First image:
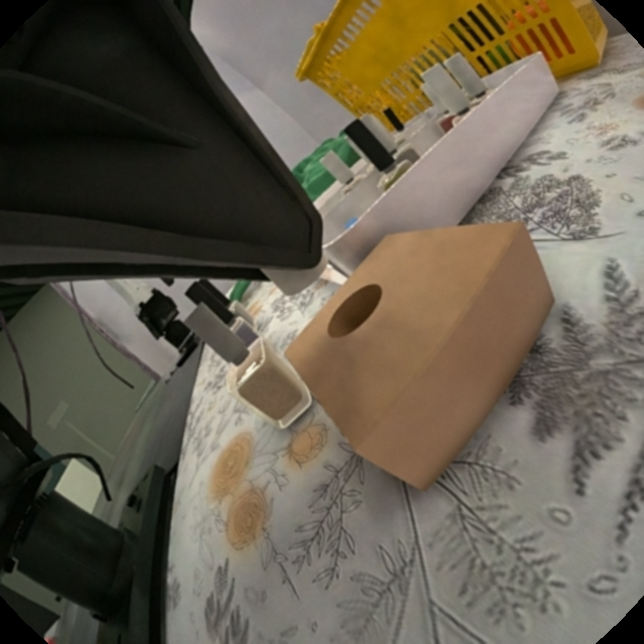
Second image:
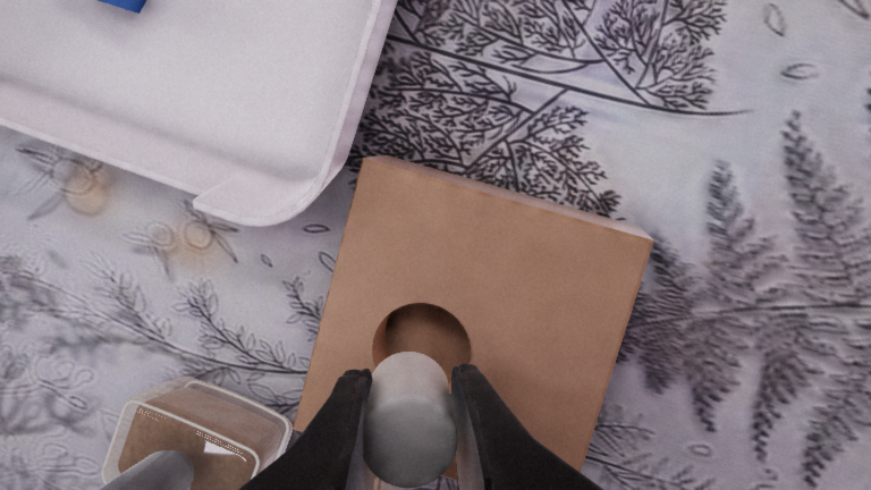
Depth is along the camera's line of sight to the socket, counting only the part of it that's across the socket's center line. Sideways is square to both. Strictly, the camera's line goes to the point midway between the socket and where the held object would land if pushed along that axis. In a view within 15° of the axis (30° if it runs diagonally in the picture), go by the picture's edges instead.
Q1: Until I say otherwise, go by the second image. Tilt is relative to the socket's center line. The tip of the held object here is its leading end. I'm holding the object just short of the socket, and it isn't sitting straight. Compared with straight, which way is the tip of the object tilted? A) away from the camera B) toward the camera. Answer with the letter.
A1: A
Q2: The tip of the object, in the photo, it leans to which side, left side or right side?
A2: left
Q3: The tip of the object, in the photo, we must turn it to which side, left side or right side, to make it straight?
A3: right
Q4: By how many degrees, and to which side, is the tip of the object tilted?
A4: 7° to the left
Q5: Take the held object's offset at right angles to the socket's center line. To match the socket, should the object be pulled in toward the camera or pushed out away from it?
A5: Pulled in
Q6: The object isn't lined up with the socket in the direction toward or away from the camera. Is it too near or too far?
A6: Too far
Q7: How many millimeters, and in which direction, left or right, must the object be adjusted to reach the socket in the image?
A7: 1.5 mm, left
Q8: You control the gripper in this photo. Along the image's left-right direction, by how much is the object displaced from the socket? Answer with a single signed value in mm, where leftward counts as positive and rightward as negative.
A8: -1.5 mm
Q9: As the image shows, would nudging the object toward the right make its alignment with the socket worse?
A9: Yes
